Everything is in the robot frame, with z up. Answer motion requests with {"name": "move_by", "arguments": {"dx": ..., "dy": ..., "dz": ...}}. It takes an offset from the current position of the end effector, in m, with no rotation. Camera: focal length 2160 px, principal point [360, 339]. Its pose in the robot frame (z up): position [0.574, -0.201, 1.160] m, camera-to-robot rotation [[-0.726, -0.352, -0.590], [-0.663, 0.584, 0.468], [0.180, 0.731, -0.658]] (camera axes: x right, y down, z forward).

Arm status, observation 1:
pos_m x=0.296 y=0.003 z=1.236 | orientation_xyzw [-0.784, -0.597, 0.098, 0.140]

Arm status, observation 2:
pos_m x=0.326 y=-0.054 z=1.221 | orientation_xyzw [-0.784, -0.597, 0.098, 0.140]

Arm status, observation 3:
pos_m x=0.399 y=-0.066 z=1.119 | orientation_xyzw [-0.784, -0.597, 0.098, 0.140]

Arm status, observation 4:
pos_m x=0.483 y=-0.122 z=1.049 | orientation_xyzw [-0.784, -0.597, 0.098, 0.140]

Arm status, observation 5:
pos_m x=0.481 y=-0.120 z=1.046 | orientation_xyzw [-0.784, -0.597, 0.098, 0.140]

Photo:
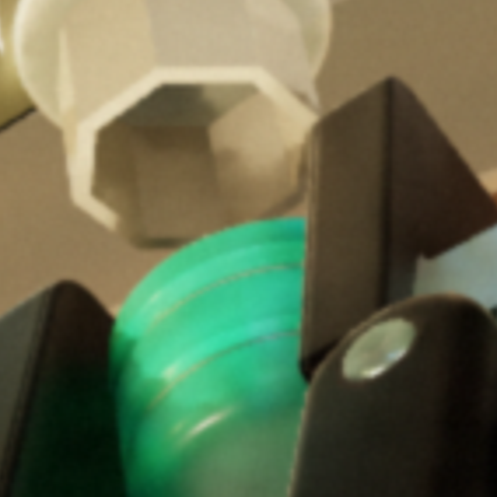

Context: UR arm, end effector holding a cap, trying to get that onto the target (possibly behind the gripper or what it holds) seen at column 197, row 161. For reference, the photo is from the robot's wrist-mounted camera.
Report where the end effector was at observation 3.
x=0.399 y=-0.066 z=1.119

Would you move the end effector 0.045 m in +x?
{"name": "move_by", "arguments": {"dx": 0.045, "dy": 0.000, "dz": 0.000}}

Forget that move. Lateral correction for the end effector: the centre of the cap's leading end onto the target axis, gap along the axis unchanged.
{"name": "move_by", "arguments": {"dx": 0.007, "dy": -0.002, "dz": 0.000}}
